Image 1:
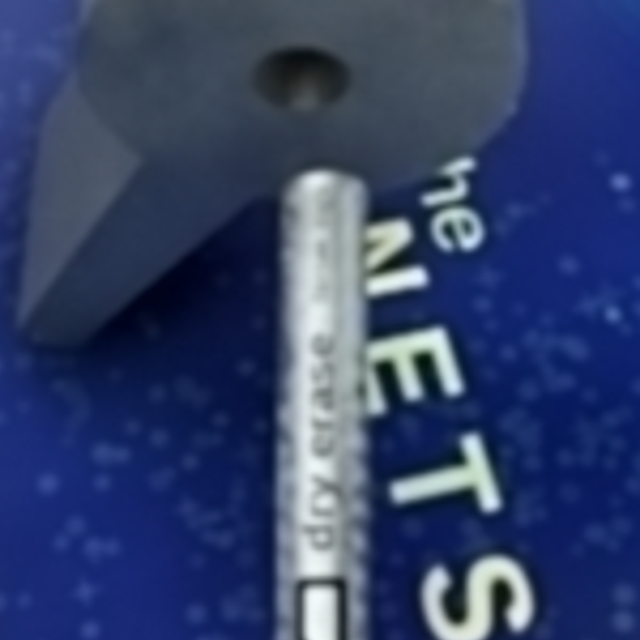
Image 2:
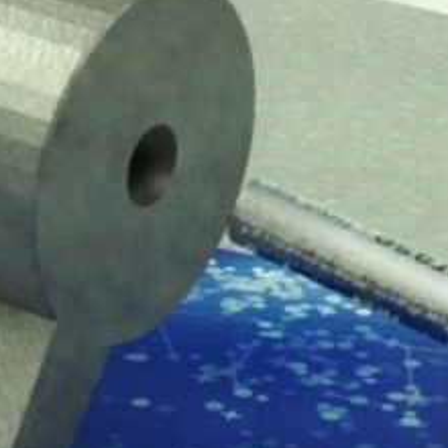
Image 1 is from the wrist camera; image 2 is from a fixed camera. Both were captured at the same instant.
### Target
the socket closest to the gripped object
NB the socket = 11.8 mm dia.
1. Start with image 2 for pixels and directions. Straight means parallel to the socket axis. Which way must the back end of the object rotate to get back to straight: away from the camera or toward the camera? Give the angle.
Toward the camera, 4°
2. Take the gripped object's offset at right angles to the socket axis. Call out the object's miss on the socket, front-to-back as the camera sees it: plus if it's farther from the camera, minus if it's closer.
+4.2 mm
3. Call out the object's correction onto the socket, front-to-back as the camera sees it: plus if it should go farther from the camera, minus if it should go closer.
-4.2 mm
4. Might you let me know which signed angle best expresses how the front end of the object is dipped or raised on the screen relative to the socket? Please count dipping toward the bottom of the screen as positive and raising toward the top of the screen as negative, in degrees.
-7°
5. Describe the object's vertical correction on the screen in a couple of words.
Move it up
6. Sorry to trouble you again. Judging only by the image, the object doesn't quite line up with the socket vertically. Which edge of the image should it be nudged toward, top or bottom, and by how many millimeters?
Top, 1.7 mm
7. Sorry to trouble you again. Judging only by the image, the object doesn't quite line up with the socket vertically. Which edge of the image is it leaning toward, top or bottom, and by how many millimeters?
Bottom, 1.7 mm
